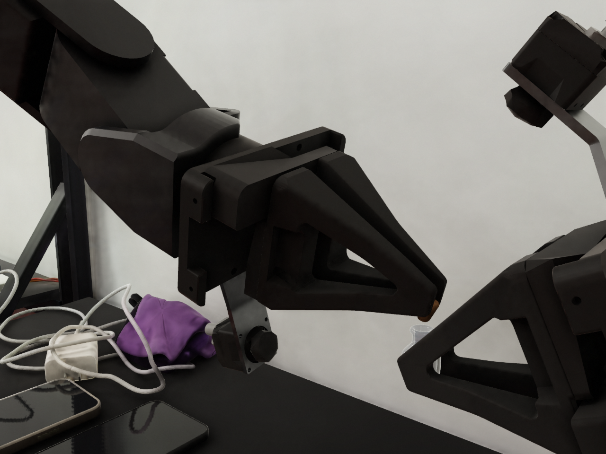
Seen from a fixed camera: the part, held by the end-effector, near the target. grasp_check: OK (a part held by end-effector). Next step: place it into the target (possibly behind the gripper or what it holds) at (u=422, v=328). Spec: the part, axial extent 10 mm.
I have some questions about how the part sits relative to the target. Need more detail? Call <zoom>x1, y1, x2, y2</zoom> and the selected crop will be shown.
<zoom>360, 280, 460, 380</zoom>
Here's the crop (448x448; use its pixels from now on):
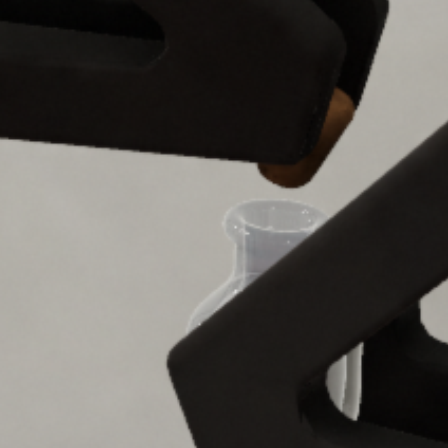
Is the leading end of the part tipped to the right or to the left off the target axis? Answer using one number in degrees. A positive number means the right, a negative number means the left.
-17
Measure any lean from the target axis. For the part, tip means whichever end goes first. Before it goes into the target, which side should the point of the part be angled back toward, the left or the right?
It should be angled back toward the right.
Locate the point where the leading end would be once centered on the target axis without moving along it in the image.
[281, 173]
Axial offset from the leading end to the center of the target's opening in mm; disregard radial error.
4.3 mm
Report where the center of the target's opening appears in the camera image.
[278, 216]
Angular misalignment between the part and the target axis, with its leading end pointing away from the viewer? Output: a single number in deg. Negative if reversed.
7
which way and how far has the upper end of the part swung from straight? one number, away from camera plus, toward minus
-7°
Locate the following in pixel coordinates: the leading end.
[280, 176]
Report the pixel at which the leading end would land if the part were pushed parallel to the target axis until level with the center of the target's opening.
[277, 218]
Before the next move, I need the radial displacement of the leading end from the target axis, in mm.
0.6 mm
